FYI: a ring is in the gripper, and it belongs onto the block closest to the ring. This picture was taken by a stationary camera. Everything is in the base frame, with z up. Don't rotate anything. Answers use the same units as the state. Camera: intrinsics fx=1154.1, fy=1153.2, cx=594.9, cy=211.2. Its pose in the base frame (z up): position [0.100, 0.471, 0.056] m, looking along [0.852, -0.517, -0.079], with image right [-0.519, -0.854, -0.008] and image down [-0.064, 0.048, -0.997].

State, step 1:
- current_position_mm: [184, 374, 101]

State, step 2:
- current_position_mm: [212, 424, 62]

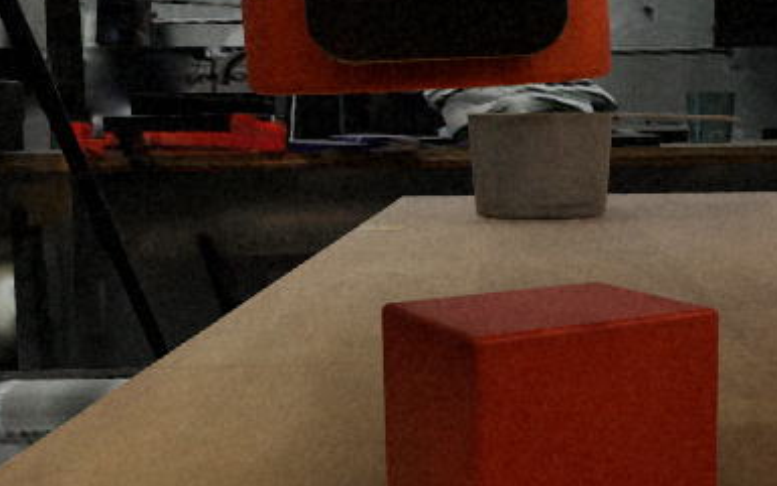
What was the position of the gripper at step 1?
[184, 374, 101]

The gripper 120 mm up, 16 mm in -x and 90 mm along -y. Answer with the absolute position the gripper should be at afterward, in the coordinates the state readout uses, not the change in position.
[196, 334, 182]
